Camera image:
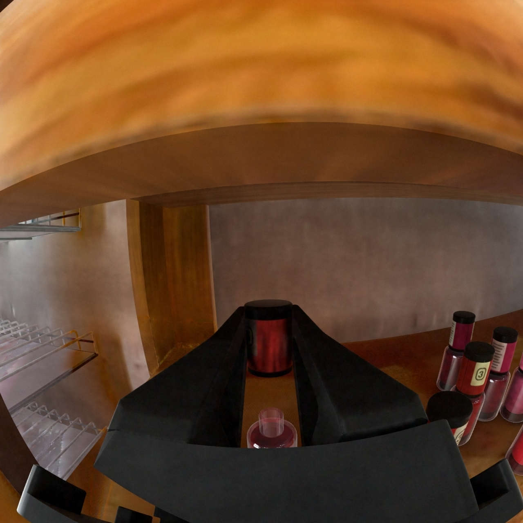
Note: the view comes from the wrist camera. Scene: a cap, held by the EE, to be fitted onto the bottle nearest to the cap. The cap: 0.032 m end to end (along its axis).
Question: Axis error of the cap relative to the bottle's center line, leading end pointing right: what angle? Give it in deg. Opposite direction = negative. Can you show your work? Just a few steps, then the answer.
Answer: Leading end at (270,367)
30 mm back along its center line: (268,306)
If it were straight, that would be at (267,308)
The difference has a component of 1.0 px right
At about 2.25 px/mm, that's 1.0 / 2.25 = 0.4 mm
Its tail end leans asin(0.4 / 30) = 1° that way, so its leading end points left
Final answer: -1
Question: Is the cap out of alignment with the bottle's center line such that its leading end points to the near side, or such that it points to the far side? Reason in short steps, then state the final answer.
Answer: If it were straight, the cap would be seen about 60° from end-on
It's seen about 65° from end-on
Its tail end leans 65 - 60 = 5° to the far side, so its leading end points to the near side
Final answer: Near side
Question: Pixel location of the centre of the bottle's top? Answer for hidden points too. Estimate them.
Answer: (271,414)
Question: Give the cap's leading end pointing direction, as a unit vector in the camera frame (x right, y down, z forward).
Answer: [0.03, 1.00, 0.01]
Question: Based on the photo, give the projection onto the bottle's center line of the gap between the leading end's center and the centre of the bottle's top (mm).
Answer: 30.1 mm
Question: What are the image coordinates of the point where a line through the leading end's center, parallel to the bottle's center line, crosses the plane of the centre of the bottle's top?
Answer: (272,415)
